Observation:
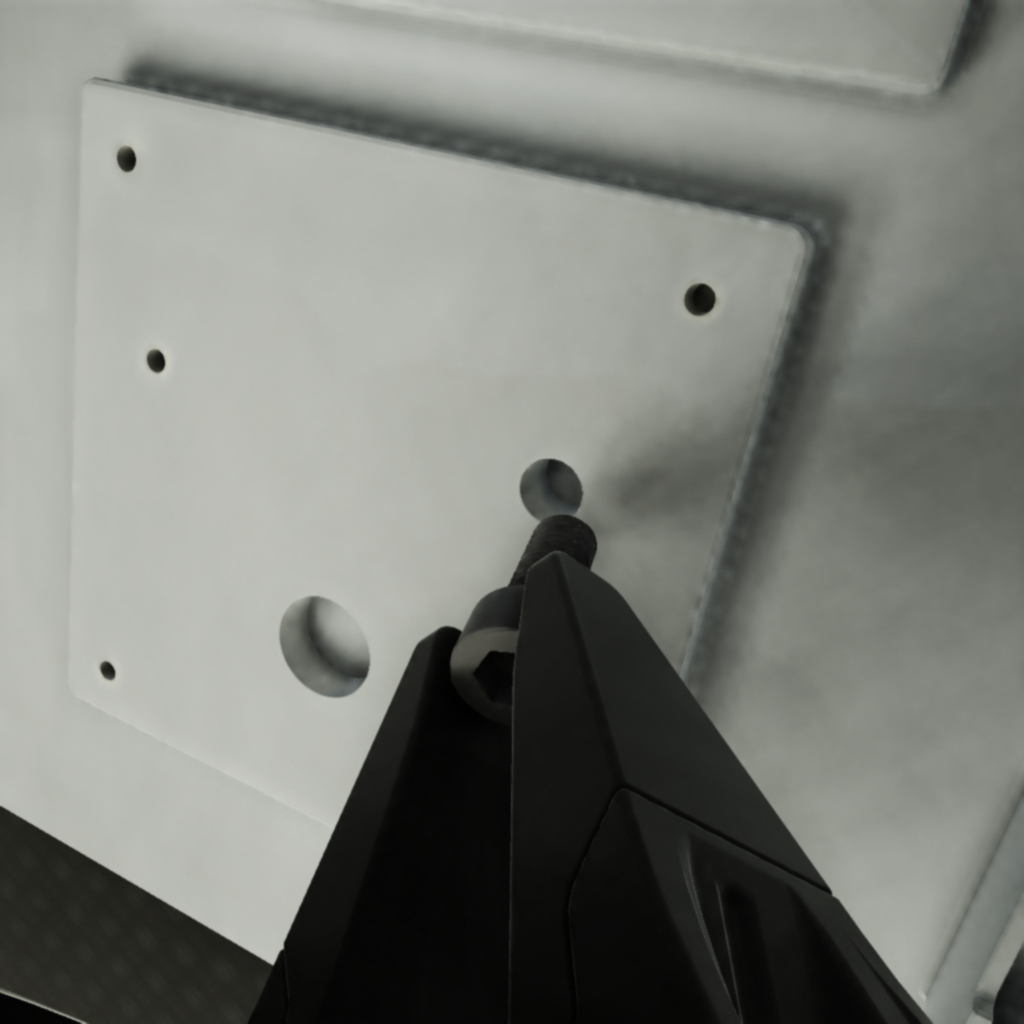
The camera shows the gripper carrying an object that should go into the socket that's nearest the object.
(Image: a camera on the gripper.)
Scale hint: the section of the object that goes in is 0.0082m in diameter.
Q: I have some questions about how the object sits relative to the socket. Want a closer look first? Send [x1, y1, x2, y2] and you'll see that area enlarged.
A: [450, 400, 700, 650]
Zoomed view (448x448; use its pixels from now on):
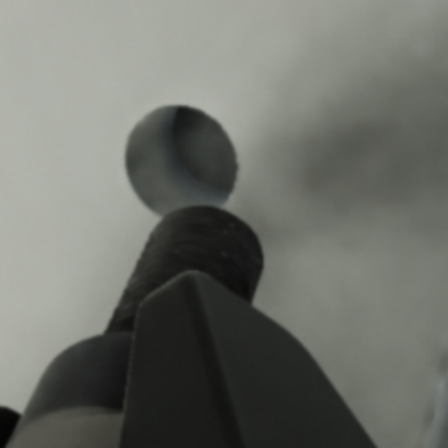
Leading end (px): [206, 253]
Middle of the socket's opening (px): [180, 164]
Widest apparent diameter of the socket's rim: 118 px
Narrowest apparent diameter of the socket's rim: 105 px
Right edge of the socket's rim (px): [236, 170]
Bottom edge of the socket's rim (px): [179, 221]
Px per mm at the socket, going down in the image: 12.9
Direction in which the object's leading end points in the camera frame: [0.25, -0.47, 0.84]
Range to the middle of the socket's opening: 12.5 cm
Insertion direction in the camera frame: [0.41, -0.25, 0.87]
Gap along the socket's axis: 7.3 mm
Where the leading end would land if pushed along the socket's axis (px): [241, 225]
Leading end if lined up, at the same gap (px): [141, 188]

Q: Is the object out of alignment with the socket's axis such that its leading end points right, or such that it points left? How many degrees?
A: Left, 9.3°

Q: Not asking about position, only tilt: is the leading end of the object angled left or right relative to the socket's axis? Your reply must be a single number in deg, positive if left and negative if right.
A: 9.3

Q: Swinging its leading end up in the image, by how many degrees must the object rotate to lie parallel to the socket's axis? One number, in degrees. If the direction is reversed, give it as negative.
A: -12.6

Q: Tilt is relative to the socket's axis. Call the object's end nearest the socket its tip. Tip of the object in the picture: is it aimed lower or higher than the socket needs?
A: higher

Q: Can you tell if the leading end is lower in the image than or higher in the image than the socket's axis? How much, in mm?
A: Lower, 4.2 mm
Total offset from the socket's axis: 6.5 mm
